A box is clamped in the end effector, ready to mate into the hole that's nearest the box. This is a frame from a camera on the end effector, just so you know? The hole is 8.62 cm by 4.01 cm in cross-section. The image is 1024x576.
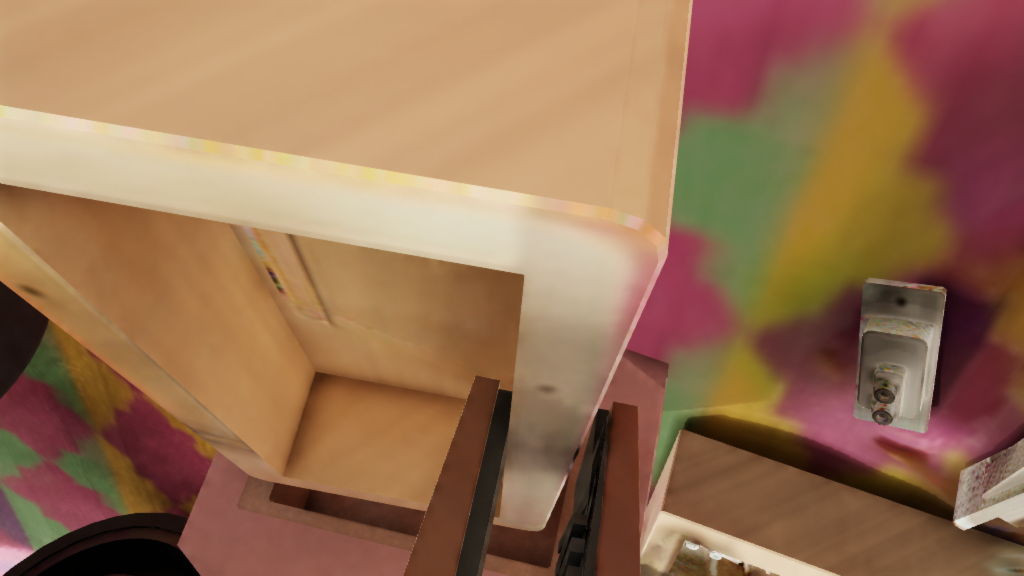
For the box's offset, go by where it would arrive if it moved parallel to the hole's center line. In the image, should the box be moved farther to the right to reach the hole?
Yes

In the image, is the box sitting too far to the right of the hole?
No

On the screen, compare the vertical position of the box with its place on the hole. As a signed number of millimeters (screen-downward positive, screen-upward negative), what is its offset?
-3 mm

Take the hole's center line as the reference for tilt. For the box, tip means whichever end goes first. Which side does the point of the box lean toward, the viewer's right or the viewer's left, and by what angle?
The viewer's left, 9°

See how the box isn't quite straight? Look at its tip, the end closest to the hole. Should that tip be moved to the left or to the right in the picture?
Right

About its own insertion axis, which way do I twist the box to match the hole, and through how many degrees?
Clockwise, through 4 degrees.

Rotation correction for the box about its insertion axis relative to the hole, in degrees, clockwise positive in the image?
+4

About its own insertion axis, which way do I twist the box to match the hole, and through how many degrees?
Clockwise, through 4 degrees.

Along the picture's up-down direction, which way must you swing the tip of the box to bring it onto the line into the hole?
Downward

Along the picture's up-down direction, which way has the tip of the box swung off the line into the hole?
Upward

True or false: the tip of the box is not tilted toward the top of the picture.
False
